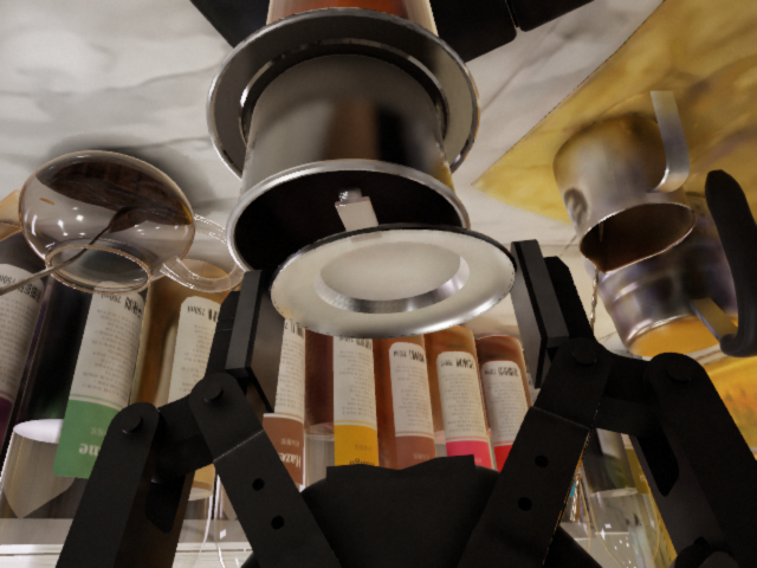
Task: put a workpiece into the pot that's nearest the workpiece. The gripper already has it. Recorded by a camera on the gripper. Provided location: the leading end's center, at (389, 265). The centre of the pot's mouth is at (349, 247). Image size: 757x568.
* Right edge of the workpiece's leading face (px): (462, 260)
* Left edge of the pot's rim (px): (236, 253)
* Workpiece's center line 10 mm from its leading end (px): (392, 295)
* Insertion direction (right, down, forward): [-0.06, -0.87, 0.49]
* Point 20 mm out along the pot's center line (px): (352, 304)

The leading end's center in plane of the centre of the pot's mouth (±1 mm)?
No
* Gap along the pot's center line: 8.0 mm
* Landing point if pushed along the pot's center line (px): (388, 243)
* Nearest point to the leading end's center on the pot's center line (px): (350, 269)

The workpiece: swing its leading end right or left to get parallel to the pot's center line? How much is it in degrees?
1° right

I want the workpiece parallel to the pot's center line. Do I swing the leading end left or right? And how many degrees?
1° right

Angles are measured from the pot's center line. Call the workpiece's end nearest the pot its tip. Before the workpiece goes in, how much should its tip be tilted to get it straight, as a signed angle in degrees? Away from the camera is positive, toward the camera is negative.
+3°

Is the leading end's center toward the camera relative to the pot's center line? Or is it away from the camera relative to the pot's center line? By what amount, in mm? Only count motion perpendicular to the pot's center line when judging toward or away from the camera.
0.9 mm toward
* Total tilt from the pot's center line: 3°
